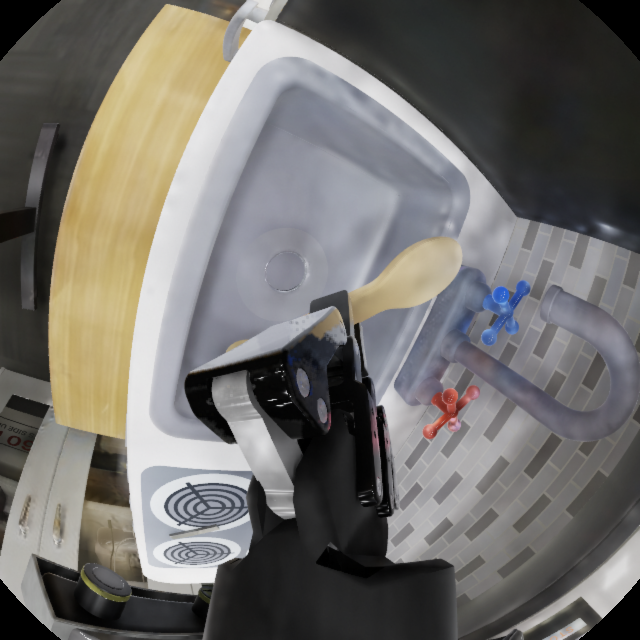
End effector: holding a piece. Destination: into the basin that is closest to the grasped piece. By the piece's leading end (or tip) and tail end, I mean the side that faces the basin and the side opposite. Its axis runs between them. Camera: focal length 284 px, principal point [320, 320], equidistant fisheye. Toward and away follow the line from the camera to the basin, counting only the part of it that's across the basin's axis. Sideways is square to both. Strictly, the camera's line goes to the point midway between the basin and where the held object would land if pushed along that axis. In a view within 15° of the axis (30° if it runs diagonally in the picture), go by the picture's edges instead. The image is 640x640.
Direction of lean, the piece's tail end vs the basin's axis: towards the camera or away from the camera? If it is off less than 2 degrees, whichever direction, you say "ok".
ok
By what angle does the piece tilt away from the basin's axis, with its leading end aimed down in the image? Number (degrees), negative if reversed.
-14
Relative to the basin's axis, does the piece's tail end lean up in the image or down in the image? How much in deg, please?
14 degrees down
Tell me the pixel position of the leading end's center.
[346, 306]
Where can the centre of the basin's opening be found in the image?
[328, 296]
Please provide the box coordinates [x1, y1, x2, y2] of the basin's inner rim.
[168, 71, 463, 432]
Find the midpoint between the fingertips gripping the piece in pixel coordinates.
[337, 314]
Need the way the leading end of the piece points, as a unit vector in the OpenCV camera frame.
[-0.23, -0.57, 0.79]
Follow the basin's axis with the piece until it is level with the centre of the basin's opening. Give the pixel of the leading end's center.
[331, 295]
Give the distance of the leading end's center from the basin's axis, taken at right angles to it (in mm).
2
